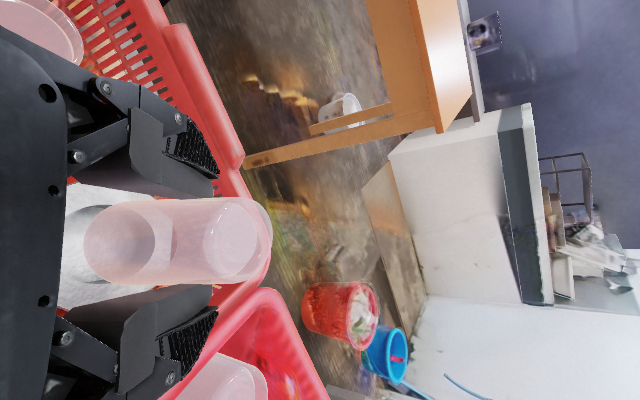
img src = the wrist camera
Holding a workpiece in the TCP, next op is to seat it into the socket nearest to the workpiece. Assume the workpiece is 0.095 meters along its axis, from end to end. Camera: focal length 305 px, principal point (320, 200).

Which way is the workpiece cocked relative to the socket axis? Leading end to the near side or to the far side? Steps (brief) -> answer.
Leading end at (137, 242)
50 mm back along its center line: (189, 241)
If it were straight, that would be at (176, 240)
The difference has a component of 14.0 px to the far side
At about 1.59 px/mm, that's 14.0 / 1.59 = 8.8 mm
Its rear end leans asin(8.8 / 50) = 10° that way, so its leading end points to the near side
So: near side
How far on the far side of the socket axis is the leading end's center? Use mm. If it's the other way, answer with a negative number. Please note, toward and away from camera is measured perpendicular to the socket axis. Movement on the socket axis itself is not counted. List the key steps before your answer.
Leading end at (137, 242), socket at (108, 243)
Gap along the axis ≈ 39.2 mm
Pushed straight in, it lands at (113, 243)
Its miss has a component of 5.0 px to the far side
Scale that way ≈ 1.52 px/mm
Offset = 5.0 / 1.52 = 3.3 mm
So: 3.3
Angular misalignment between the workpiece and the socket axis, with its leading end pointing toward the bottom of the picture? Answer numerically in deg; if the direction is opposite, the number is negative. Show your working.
Leading end at (137, 242)
50 mm back along its center line: (189, 241)
If it were straight, that would be at (176, 240)
The difference has a component of 1.2 px toward the bottom of the picture
At about 1.69 px/mm, that's 1.2 / 1.69 = 0.7 mm
Its rear end leans asin(0.7 / 50) = 1° that way, so its leading end points toward the top of the picture
So: -1
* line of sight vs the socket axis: 19 degrees
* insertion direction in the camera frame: [-0.81, 0.10, 0.58]
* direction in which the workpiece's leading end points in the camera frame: [-0.90, 0.07, 0.43]
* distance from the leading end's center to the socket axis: 3.3 mm
